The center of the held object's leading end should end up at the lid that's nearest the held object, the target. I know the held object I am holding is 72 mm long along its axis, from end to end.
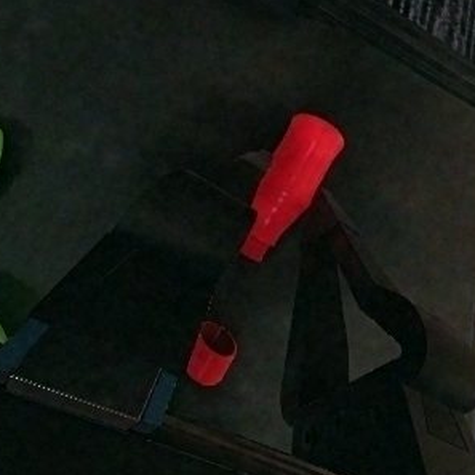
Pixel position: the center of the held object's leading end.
[246, 251]
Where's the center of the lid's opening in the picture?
[217, 338]
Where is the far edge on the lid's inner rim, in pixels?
[222, 328]
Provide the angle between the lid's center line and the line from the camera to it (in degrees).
62
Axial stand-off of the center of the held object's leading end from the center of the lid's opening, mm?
38 mm
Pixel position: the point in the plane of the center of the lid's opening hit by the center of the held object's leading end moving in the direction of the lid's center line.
[198, 330]
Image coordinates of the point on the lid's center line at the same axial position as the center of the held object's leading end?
[263, 261]
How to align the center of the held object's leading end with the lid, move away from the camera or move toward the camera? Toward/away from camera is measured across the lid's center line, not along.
Away
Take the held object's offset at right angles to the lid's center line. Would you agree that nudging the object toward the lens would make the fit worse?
Yes
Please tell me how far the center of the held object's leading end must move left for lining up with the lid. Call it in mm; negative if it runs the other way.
-9
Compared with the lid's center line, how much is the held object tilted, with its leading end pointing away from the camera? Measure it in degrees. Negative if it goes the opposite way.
-1
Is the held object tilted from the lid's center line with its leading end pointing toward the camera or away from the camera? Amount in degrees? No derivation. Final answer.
1° toward
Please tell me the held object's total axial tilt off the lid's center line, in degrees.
1
